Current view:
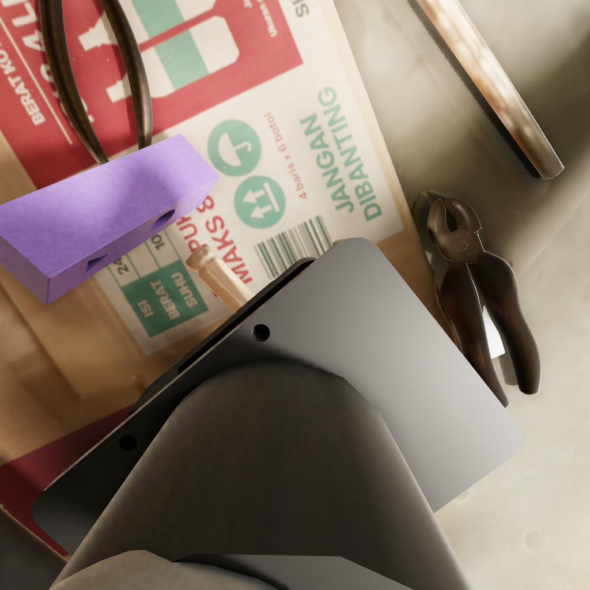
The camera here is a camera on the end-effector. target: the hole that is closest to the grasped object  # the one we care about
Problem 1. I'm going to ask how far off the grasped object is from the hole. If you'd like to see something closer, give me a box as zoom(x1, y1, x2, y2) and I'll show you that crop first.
zoom(130, 180, 270, 320)
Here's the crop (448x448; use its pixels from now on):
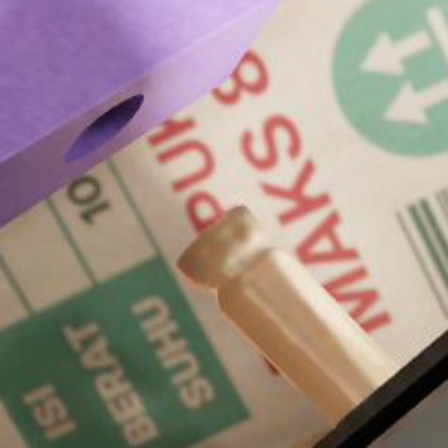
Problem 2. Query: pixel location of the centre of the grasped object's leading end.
(207, 233)
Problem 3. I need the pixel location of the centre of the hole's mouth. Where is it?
(104, 128)
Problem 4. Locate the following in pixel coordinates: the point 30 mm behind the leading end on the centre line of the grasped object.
(339, 368)
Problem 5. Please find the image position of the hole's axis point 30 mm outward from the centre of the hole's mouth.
(246, 272)
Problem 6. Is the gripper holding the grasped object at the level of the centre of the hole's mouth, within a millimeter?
No
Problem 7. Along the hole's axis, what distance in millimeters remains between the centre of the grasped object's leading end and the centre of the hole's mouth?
21.4 mm
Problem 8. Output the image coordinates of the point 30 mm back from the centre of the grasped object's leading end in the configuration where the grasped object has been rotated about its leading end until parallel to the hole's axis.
(339, 367)
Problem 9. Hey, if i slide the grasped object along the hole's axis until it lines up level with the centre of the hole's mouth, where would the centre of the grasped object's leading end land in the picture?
(107, 132)
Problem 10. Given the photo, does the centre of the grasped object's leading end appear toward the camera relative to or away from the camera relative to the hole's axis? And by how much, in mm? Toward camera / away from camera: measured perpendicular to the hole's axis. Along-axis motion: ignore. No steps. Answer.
Away, 2.8 mm
